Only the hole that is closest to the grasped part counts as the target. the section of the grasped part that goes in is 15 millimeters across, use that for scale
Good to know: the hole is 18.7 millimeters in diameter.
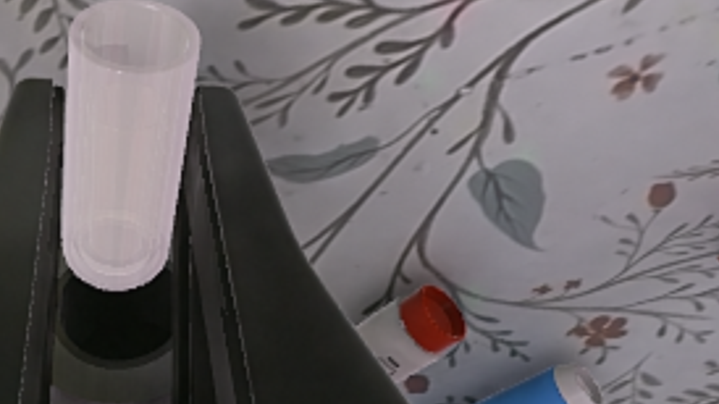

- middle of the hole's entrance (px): (121, 304)
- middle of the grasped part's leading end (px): (114, 250)
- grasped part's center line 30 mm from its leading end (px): (130, 78)
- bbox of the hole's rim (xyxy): [58, 254, 185, 360]
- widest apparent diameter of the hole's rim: 127 px
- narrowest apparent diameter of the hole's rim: 105 px
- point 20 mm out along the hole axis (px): (108, 216)
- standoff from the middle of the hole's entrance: 12.5 mm
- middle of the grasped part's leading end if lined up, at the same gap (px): (113, 251)
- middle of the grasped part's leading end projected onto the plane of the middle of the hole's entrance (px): (122, 303)
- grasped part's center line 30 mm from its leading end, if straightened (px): (92, 91)
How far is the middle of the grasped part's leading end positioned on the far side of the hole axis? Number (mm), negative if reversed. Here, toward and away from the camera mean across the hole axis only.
0.2
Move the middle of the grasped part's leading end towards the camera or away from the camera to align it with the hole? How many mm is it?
towards, 0.2 mm
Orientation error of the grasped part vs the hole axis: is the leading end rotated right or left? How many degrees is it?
left, 9°
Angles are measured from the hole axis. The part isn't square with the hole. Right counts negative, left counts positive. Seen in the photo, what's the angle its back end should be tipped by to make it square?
9°
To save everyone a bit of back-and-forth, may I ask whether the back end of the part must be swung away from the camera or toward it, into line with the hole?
Toward
